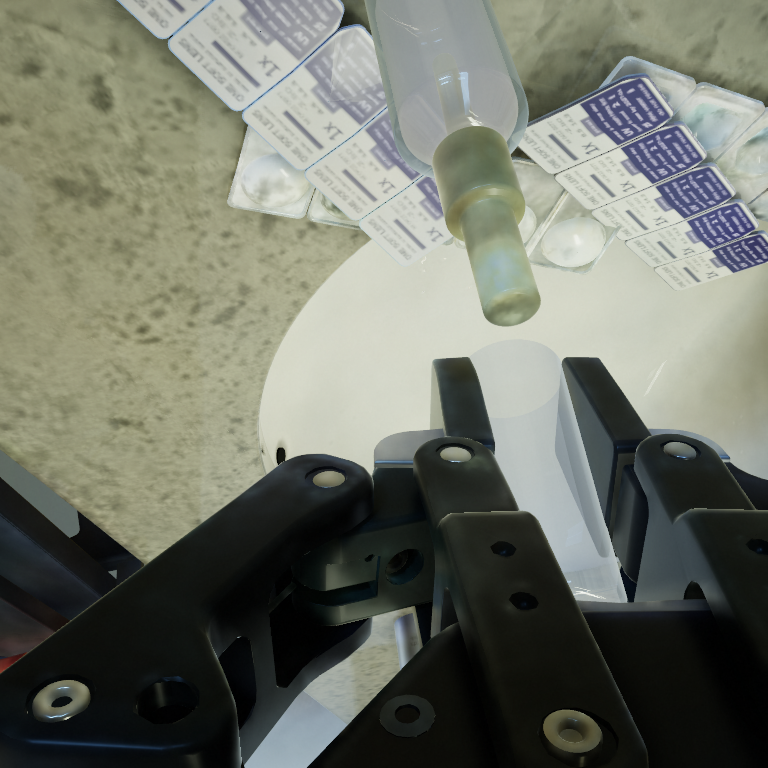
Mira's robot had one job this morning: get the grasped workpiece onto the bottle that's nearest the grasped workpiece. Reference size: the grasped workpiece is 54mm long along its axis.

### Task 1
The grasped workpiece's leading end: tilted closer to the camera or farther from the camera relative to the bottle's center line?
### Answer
farther
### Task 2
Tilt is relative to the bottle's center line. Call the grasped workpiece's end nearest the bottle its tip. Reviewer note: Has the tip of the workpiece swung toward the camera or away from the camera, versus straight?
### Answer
The tip has swung 11° away from the camera.
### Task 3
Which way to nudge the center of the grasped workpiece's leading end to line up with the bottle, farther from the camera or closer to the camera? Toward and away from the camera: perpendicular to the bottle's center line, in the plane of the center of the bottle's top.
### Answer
closer
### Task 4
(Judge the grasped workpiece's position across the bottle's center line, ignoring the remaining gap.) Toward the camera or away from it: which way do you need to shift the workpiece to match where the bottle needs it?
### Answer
Toward
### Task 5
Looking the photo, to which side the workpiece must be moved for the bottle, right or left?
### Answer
Right
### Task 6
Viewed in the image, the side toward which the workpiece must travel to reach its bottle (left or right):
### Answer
Right
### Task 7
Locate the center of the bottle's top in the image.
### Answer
[513, 310]
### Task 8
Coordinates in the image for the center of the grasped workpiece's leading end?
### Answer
[509, 380]
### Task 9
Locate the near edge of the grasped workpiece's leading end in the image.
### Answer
[498, 340]
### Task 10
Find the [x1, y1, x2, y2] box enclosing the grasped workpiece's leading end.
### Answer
[455, 339, 563, 417]
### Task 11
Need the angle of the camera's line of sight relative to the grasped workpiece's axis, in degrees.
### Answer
44 degrees
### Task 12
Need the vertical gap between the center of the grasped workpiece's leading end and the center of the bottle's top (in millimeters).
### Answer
15.5 mm
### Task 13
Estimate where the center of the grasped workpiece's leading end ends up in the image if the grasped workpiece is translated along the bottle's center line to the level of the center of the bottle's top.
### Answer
[493, 320]
